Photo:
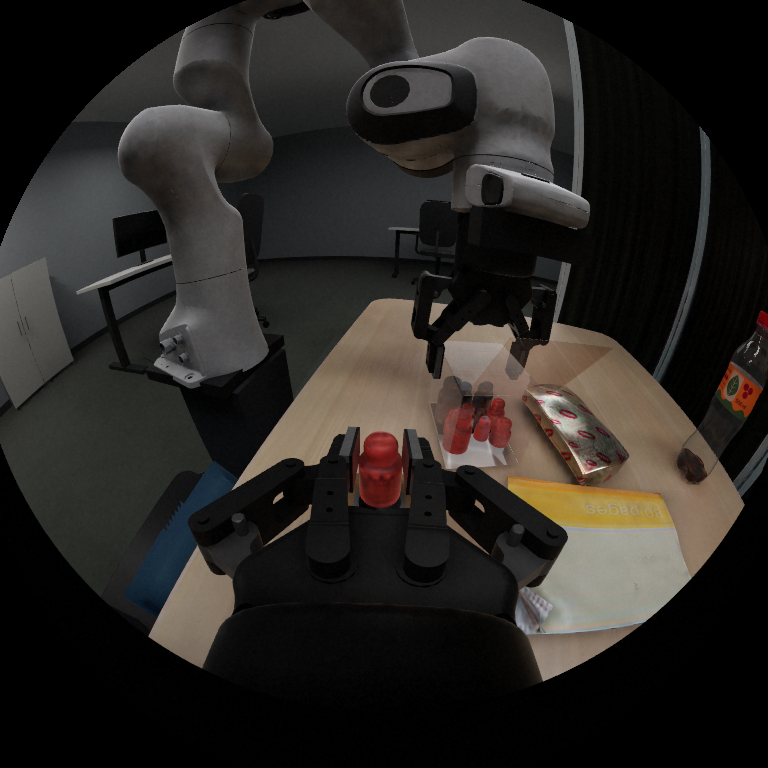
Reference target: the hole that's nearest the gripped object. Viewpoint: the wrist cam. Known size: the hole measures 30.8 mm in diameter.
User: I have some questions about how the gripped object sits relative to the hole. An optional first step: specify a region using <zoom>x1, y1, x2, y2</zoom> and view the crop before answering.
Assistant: <zoom>310, 420, 440, 550</zoom>
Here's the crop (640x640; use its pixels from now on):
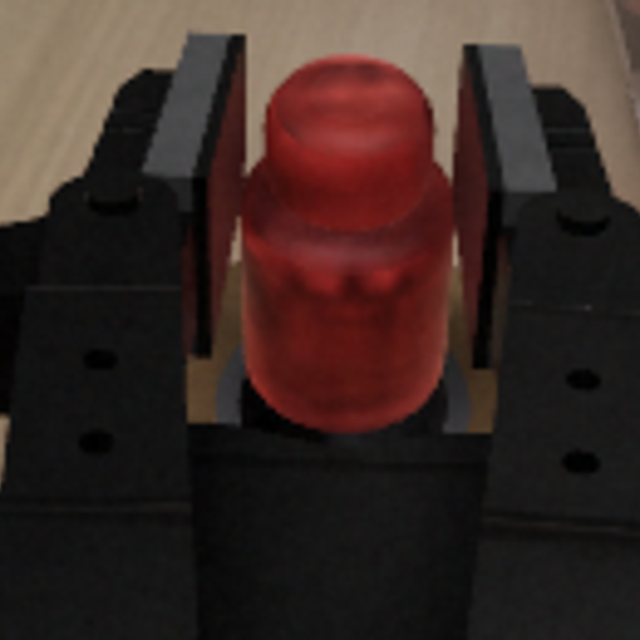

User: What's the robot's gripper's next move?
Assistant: Move the gripped object 0.35 cm closer to the camera. Then guide it straight in.
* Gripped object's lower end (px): [344, 353]
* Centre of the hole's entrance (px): [343, 402]
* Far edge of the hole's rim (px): [346, 319]
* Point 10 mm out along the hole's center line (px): [344, 364]
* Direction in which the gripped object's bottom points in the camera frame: [-0.02, 0.84, 0.54]
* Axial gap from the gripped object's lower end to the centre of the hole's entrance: 0.79 cm
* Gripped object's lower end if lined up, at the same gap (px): [344, 373]
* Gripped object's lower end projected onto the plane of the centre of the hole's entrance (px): [343, 382]
